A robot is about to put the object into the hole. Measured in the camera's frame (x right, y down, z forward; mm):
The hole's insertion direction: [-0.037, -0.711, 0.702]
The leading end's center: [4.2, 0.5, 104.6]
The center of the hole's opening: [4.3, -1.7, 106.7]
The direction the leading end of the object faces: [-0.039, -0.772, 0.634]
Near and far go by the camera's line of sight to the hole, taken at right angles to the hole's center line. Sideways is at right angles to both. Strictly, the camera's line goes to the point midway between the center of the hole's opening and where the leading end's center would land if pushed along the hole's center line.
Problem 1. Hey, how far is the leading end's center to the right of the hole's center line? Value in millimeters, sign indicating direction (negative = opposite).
-0.2
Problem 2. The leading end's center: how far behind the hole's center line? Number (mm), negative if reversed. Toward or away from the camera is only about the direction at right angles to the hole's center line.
0.0
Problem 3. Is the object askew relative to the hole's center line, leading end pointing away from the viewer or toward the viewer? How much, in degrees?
Toward, 5°
